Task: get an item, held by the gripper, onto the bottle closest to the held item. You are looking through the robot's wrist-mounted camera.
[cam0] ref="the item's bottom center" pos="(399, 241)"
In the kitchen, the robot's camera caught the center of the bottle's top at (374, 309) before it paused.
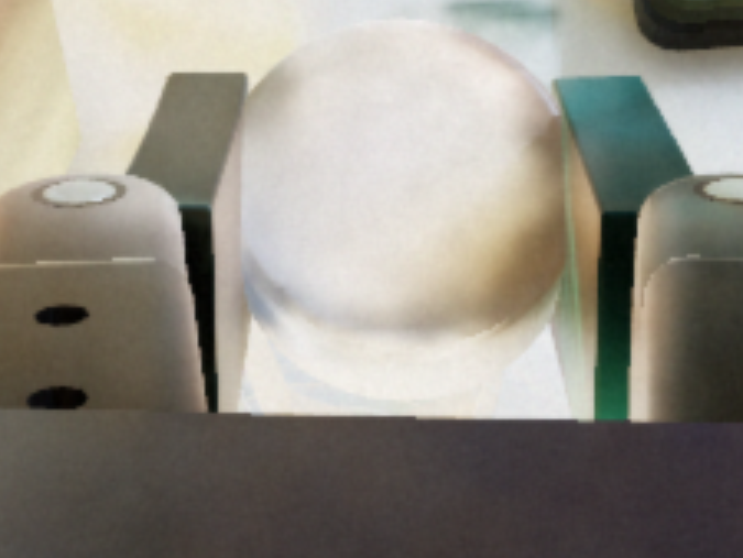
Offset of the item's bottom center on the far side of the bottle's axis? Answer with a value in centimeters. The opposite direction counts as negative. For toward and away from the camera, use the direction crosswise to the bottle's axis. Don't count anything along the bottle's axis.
+0.51
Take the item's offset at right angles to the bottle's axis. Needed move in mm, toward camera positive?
5.1 mm
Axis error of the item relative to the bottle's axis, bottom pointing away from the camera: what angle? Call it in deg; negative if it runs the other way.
+5
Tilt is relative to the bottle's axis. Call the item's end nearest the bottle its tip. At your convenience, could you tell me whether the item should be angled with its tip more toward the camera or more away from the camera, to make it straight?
Toward
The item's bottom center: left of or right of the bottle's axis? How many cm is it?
0.12 cm right
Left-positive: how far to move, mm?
1.2 mm
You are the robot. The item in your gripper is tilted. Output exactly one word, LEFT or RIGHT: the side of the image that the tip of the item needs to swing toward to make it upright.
LEFT
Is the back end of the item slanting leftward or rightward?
It slants leftward.
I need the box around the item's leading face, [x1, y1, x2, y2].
[230, 87, 569, 404]
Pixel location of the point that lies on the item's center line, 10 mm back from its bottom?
(401, 197)
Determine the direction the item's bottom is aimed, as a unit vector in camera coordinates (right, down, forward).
[0.04, 0.36, 0.93]
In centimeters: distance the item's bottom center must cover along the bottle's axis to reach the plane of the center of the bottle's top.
0.32 cm
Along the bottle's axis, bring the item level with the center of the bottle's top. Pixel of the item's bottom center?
(397, 256)
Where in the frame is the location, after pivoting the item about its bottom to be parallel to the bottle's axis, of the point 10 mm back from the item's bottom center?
(408, 189)
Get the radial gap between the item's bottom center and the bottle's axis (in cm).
0.52
